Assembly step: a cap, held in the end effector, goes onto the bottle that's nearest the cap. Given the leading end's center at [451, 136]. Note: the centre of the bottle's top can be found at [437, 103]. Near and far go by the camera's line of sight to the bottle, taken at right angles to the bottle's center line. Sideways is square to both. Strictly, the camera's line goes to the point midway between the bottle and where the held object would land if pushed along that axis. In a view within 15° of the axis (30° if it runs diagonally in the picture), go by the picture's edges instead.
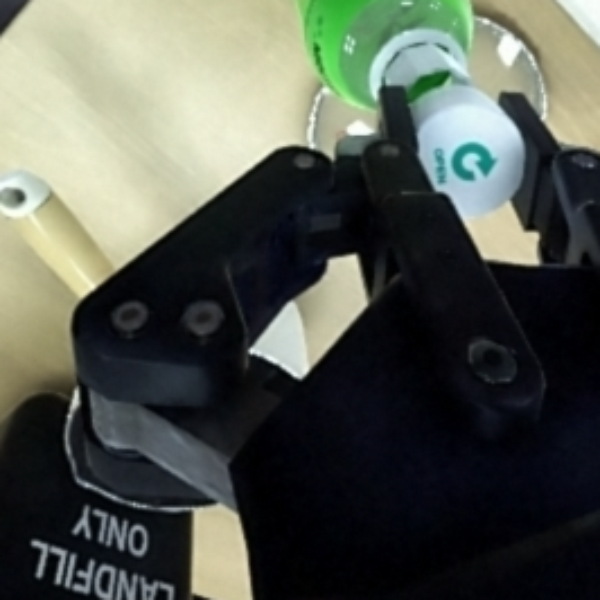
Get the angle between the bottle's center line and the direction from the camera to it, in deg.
34°
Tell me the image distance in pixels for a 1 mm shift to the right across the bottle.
3.4
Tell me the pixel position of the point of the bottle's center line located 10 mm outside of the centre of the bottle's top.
[448, 119]
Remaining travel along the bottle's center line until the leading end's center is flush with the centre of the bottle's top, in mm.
12.9 mm
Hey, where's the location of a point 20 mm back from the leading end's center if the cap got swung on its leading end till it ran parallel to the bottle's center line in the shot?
[479, 178]
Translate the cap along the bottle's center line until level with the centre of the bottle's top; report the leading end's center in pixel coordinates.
[437, 113]
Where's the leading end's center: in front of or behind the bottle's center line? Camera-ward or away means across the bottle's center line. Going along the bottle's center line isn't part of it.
behind
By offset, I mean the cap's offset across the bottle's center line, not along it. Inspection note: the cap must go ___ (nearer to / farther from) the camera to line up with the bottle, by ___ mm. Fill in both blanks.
Nearer to, 3.2 mm
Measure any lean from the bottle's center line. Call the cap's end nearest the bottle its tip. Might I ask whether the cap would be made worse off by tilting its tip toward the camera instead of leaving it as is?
No
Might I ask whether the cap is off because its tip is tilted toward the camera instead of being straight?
No
